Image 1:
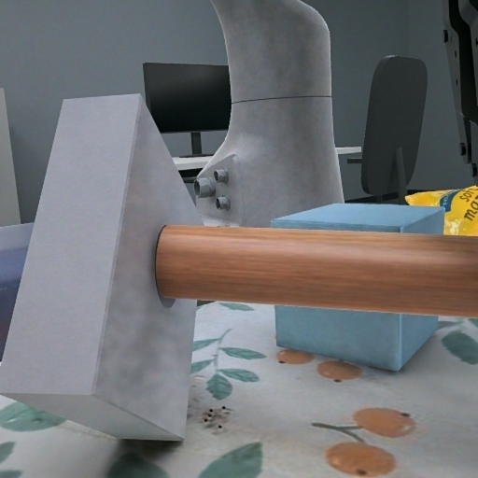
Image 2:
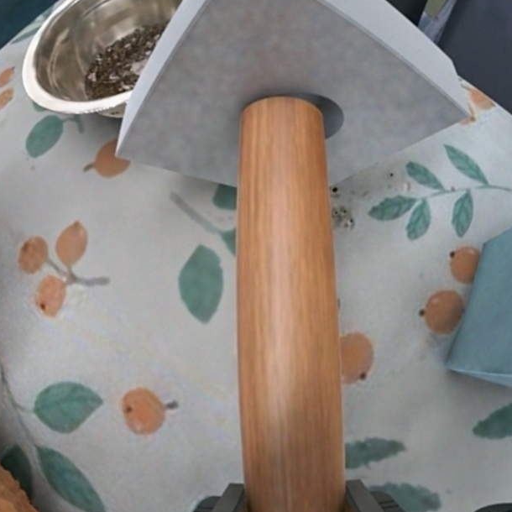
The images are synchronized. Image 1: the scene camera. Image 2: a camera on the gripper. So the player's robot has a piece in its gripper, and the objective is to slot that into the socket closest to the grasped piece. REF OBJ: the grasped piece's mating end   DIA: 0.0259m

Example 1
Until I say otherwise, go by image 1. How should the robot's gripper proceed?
Tilt the piece's rear end 4.2 degrees up in the image, pivoting on its leading end. Move the piece 2 mm down in the image and 5 mm farther from the camera. Then guide it straight in.
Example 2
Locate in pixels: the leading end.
(166, 261)
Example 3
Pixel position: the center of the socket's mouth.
(168, 266)
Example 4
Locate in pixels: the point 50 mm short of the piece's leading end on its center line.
(310, 269)
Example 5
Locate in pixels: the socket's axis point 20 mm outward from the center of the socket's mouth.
(222, 265)
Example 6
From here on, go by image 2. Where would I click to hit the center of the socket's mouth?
(296, 121)
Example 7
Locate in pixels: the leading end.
(281, 119)
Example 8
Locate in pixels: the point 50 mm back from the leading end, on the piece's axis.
(285, 283)
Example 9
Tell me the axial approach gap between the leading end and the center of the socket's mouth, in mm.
1 mm
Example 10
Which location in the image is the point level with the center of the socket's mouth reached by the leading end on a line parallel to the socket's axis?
(281, 116)
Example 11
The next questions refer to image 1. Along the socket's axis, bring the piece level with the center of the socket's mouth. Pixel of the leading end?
(163, 261)
